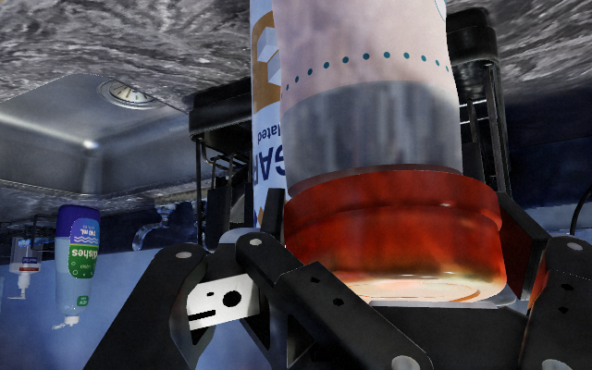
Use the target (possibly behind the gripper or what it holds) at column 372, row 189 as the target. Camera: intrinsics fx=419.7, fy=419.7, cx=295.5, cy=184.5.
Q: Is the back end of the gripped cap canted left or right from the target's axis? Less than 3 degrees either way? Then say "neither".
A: neither
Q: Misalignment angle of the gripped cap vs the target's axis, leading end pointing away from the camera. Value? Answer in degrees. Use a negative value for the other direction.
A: 10.9
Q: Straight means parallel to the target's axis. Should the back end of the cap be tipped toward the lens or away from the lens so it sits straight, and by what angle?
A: Away from the lens, 10.9°
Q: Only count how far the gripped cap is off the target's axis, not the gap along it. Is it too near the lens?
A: No
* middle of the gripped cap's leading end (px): (385, 212)
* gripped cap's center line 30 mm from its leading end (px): (392, 295)
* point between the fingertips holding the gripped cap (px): (378, 204)
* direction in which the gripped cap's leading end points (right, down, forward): [0.00, -0.91, 0.41]
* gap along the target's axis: 8.4 mm
